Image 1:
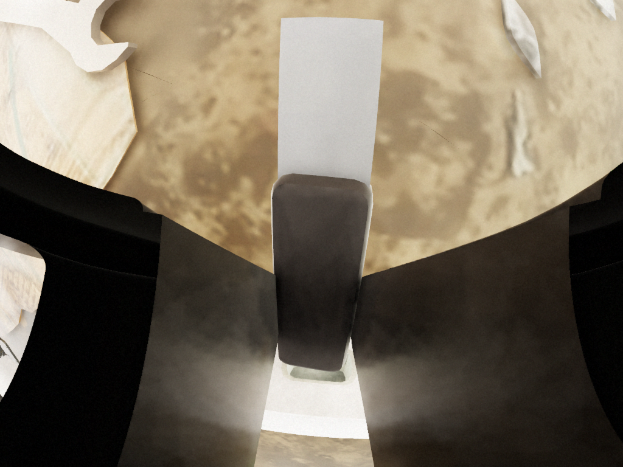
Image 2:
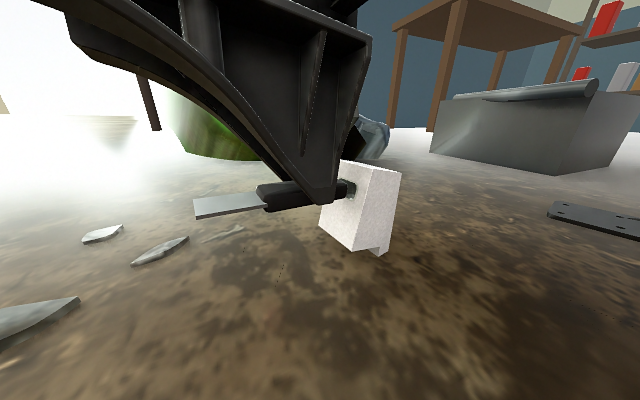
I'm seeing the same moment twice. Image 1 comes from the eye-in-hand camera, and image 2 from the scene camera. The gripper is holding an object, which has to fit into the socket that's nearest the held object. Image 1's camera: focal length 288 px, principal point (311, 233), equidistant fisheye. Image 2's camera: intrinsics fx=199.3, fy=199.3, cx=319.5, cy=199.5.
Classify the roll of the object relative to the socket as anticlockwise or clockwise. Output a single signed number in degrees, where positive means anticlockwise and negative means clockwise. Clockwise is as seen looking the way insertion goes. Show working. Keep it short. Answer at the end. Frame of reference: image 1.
Across its leading end, its midline runs from (283, 353) to (341, 362)
Matched to the socket, that would run from (282, 355) to (341, 360)
So it's rolled about 5° clockwise
=> -5
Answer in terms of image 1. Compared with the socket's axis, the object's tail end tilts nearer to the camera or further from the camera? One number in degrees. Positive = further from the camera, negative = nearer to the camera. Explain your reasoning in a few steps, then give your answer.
If it were straight, the object would be seen about 27° from end-on
It's seen about 37° from end-on
Its tail end leans 37 - 27 = 10° further from the camera, so its leading end points nearer to the camera
=> +10
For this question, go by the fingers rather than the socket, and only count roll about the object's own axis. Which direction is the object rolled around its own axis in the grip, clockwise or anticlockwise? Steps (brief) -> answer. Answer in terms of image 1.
Across its leading end, its midline runs from (283, 353) to (341, 362)
Square in the fingers, that would run from (282, 357) to (341, 358)
So it's rolled about 10° clockwise
=> clockwise
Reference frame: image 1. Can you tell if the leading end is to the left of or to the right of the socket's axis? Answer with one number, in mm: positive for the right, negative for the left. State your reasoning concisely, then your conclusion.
Leading end at (312, 358), socket at (319, 364)
Gap along the axis ≈ 7.6 mm
Pushed straight in, it lands at (311, 368)
Its miss has a component of 7.8 px to the left
Scale that way ≈ 3.07 px/mm
Offset = 7.8 / 3.07 = 2.5 mm
=> -2.5
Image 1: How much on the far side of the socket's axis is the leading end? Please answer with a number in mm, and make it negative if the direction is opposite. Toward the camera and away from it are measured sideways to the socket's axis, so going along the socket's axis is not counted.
-1.9
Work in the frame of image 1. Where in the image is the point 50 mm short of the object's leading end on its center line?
(322, 203)
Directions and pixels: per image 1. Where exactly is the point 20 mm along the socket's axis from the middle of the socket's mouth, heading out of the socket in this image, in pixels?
(323, 333)
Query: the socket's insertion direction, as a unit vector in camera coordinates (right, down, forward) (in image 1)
[-0.03, 0.78, 0.62]
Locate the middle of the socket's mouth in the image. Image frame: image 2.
(345, 188)
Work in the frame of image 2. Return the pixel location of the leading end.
(340, 186)
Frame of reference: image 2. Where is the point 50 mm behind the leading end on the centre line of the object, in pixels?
(270, 197)
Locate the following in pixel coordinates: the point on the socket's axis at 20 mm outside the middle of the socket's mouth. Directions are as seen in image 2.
(323, 187)
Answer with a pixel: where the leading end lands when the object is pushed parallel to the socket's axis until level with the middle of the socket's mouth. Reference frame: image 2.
(348, 187)
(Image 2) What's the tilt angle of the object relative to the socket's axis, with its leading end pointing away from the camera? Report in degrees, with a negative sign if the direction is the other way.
-2
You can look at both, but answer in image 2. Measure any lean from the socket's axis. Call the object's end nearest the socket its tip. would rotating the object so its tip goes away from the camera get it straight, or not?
yes
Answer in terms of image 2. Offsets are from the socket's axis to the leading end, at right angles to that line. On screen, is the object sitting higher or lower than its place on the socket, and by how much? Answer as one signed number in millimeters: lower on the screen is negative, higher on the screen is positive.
+1.3 mm
